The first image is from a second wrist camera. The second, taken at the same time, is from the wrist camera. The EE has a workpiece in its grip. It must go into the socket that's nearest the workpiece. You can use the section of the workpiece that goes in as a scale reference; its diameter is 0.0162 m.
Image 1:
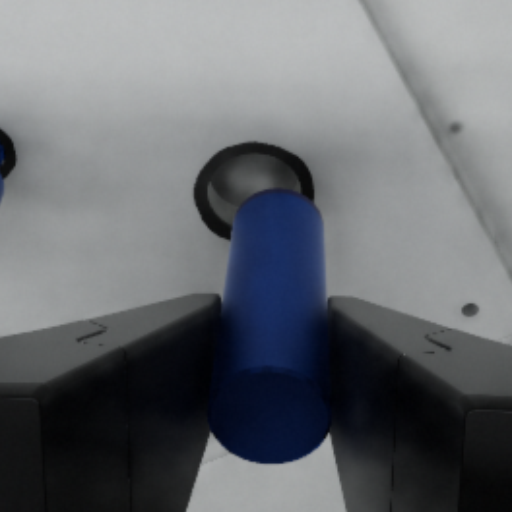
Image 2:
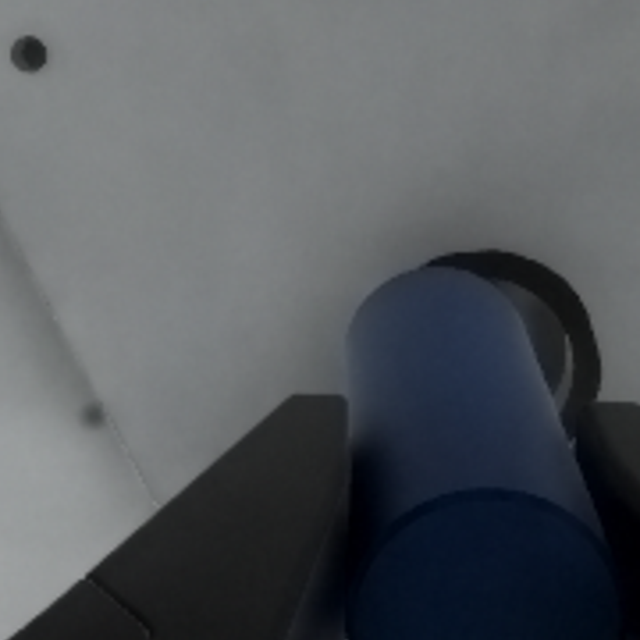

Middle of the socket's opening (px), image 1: x=254, y=194
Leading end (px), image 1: x=278, y=227
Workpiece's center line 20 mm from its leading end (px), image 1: x=275, y=290
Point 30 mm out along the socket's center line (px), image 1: x=256, y=298
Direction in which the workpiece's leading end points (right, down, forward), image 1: [0.04, -0.40, 0.92]
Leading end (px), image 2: x=435, y=354
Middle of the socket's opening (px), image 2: x=480, y=369
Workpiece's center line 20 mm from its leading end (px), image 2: x=451, y=435
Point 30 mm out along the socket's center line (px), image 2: x=492, y=465
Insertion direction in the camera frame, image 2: [0.07, -0.10, 0.99]
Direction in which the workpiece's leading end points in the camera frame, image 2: [0.01, -0.18, 0.98]
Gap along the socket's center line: 7 mm
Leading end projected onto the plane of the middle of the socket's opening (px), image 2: x=435, y=337
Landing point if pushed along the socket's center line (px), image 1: x=277, y=206
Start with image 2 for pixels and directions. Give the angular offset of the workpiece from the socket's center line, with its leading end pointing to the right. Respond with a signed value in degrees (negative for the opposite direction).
-3.3
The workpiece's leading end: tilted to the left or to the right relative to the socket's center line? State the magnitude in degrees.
3.3 deg left
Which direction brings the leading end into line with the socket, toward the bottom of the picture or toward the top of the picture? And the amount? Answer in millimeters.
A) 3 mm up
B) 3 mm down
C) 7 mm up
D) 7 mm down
B
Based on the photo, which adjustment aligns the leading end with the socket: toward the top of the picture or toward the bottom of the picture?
Down
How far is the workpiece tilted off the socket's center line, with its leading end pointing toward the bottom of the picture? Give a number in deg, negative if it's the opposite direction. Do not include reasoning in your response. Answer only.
-4.5
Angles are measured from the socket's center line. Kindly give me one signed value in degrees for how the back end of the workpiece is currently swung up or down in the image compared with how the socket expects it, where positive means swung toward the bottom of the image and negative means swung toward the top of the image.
+4.5°
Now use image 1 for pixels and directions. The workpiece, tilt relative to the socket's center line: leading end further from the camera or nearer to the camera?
Further
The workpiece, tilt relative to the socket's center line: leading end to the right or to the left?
Right
